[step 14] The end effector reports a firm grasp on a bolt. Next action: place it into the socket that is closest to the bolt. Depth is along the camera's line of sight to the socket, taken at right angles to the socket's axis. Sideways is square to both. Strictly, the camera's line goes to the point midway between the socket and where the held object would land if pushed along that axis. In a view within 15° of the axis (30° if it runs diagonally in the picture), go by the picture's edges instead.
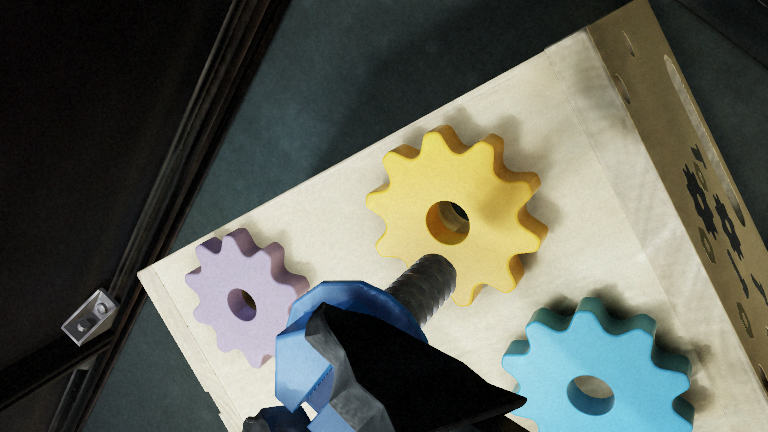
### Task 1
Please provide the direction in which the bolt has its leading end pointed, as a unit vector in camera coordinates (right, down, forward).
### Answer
[0.43, -0.29, 0.86]
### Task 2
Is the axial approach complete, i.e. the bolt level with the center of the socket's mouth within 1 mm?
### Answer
No
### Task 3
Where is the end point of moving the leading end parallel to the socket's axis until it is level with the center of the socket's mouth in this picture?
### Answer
(461, 246)
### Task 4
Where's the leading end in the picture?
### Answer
(437, 271)
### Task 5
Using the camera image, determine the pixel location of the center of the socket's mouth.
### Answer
(447, 223)
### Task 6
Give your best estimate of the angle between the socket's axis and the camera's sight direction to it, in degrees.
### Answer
30°
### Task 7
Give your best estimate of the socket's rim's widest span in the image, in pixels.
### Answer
47 px
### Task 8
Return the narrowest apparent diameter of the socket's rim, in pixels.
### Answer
40 px
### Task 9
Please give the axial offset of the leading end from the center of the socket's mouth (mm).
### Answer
17.8 mm
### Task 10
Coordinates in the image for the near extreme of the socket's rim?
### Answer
(461, 208)
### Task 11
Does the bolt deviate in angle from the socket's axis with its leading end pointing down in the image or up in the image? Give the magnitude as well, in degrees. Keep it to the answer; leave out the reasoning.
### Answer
Down, 1°
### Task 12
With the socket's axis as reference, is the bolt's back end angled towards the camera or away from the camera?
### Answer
Towards
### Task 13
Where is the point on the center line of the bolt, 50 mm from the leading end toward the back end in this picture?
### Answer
(348, 360)
